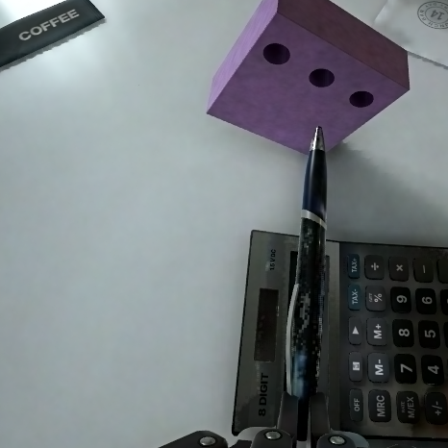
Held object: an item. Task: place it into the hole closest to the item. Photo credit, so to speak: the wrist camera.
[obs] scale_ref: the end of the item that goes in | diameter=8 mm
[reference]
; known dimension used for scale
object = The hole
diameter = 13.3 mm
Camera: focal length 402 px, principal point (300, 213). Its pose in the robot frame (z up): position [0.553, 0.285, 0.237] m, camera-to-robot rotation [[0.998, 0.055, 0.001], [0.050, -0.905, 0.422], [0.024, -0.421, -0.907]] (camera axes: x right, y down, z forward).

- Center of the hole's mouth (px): (321, 78)
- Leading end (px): (318, 127)
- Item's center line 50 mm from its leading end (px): (313, 221)
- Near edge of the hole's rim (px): (322, 68)
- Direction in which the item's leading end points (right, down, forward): [0.06, -0.94, 0.33]
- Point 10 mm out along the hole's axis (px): (320, 93)
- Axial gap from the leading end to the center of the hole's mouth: 2.7 cm
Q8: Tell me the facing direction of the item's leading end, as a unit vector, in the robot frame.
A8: [0.01, 1.00, 0.09]
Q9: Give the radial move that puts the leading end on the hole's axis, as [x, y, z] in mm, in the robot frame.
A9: [0.0, 0.0, 6.2]
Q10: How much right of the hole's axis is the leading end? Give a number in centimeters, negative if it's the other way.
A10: 0.0
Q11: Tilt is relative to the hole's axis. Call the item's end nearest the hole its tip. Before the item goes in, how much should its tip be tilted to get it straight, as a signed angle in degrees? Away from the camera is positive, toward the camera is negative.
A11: +5°
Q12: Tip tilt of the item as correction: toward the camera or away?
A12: As correction, the tip should be tilted 5° away from the camera.
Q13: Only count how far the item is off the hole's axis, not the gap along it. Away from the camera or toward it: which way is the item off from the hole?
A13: away
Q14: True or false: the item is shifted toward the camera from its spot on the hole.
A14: False
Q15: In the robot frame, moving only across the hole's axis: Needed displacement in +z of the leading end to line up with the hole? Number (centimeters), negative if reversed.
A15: 0.6
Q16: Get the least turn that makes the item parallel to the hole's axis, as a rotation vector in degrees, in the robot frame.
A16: [-5, 0, 0]
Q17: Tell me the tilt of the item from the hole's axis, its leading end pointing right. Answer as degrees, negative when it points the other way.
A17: 0
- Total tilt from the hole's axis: 5°
